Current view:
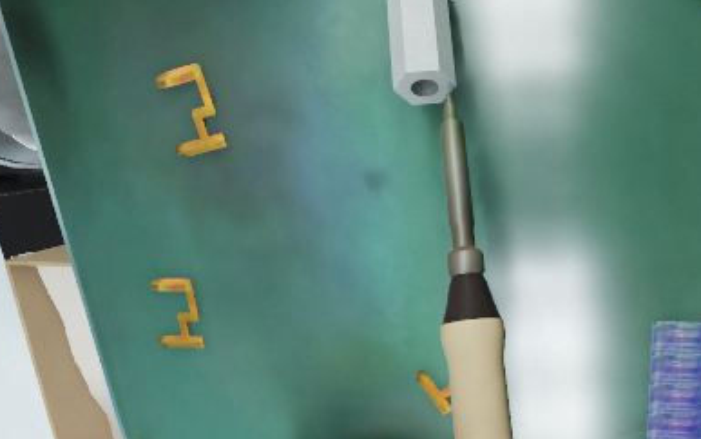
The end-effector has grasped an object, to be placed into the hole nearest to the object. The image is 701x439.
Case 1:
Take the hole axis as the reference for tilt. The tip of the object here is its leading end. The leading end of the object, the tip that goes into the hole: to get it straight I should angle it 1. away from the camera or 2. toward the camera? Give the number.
1
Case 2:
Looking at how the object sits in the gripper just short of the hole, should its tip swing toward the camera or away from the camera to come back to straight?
Its tip should swing 5° away from the camera.
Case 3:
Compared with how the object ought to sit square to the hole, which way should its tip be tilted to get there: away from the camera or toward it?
Away from the camera
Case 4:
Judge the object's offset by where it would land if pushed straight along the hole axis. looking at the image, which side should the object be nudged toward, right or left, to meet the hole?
left
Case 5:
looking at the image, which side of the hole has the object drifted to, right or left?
right
